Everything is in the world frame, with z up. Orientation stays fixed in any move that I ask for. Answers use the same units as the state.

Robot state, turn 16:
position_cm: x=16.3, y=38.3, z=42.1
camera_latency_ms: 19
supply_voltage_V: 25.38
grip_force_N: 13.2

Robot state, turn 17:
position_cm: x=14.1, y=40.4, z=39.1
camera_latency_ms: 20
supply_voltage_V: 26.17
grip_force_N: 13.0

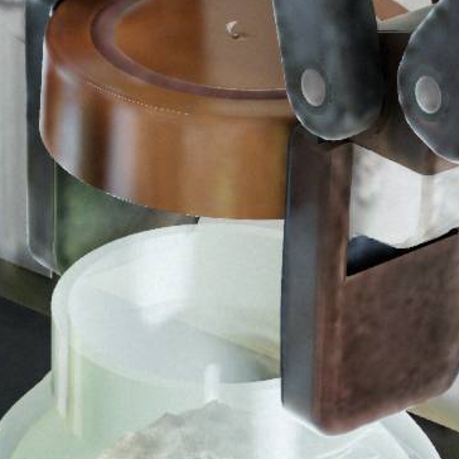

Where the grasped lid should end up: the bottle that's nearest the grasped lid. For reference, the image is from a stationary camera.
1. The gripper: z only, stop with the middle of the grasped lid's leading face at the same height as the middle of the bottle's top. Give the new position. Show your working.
Now at x=14.1, y=40.4, z=39.1
Move by x=0.0, y=0.0, z=-2.1
x: 14.1 + 0.0 = 14.1
y: 40.4 + 0.0 = 40.4
z: 39.1 - 2.1 = 37.0
Answer: x=14.1, y=40.4, z=37.0
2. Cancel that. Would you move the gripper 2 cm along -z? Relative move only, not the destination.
x=0.0, y=0.0, z=-2.0
